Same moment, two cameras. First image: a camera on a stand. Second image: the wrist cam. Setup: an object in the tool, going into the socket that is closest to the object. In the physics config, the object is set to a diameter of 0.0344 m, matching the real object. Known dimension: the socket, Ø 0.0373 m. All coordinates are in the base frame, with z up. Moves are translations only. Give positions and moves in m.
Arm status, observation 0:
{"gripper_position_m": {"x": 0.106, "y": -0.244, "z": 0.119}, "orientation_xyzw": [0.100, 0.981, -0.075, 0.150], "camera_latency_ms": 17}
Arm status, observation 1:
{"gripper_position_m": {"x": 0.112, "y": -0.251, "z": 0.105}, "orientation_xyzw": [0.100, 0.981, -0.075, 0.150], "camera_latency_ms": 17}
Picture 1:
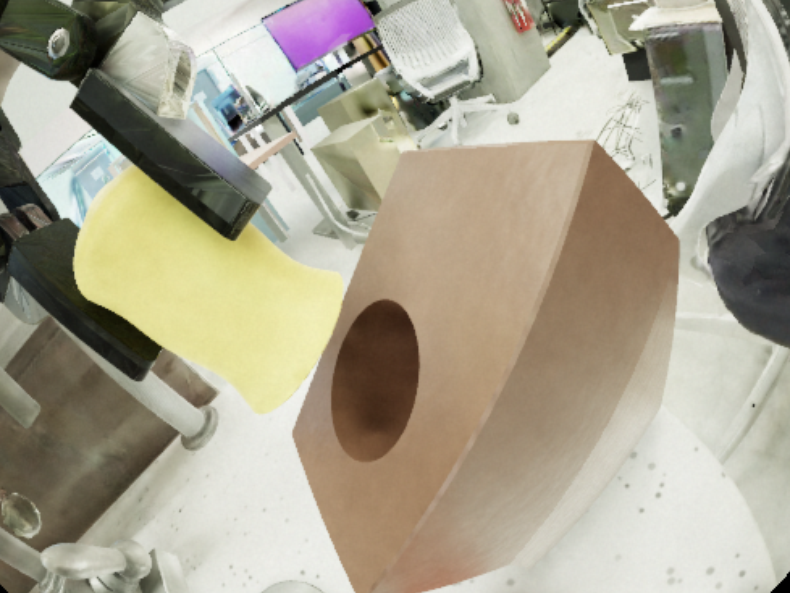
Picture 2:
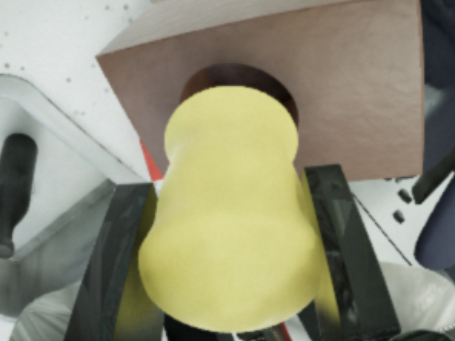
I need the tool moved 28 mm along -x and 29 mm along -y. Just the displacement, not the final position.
{"x": -0.028, "y": -0.029, "z": 0.000}

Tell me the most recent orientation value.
[0.100, 0.981, -0.075, 0.150]

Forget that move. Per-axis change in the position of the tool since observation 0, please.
{"x": 0.006, "y": -0.007, "z": -0.014}
